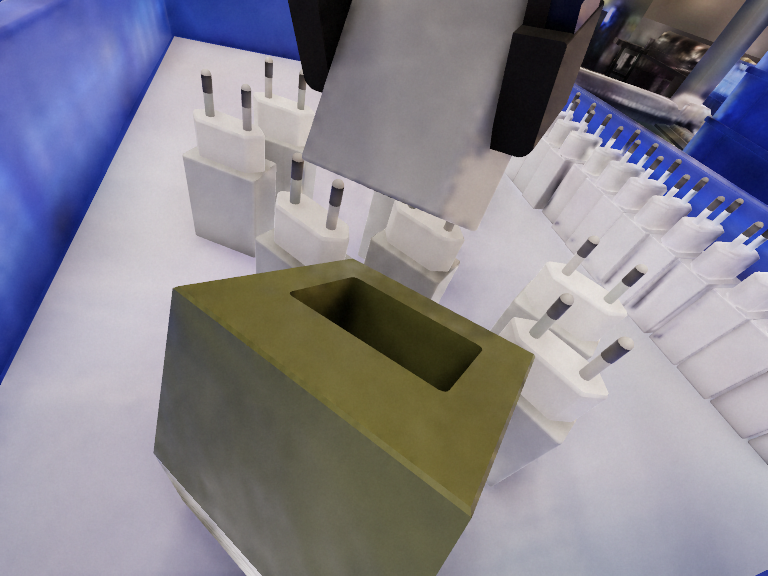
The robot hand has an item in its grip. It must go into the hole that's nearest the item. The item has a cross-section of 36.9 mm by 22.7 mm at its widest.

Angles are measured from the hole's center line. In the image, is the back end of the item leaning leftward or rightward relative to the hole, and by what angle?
Rightward, 3°
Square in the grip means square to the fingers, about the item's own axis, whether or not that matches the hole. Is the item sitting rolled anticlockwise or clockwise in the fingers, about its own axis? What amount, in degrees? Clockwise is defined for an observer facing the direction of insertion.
clockwise, 8°
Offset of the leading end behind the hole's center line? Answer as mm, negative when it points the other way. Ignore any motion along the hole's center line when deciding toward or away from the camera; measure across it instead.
4
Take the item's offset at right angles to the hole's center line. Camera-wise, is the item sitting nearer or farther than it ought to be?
farther
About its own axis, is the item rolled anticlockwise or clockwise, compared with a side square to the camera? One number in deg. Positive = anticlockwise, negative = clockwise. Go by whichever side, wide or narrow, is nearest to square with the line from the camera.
-34
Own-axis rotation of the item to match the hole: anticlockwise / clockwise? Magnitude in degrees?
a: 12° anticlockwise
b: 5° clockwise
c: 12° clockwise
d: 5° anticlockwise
d
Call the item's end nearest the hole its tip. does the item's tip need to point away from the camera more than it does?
yes
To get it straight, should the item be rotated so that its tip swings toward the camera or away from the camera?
Away from the camera
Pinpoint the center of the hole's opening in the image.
(389, 321)
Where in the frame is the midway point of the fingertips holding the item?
(427, 78)
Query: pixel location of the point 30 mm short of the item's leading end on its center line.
(445, 54)
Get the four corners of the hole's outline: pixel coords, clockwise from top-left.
(286, 292), (354, 276), (484, 348), (445, 394)
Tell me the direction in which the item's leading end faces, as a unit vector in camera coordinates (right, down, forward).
[-0.38, 0.89, 0.25]
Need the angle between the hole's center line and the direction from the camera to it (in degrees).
65°
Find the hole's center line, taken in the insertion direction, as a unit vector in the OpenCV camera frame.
[-0.31, 0.88, 0.35]
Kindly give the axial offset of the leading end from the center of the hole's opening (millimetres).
27 mm
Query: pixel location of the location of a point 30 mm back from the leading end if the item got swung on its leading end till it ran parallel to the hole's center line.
(438, 45)
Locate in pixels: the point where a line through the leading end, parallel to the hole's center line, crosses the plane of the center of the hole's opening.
(354, 301)
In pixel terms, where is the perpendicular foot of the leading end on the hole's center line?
(430, 213)
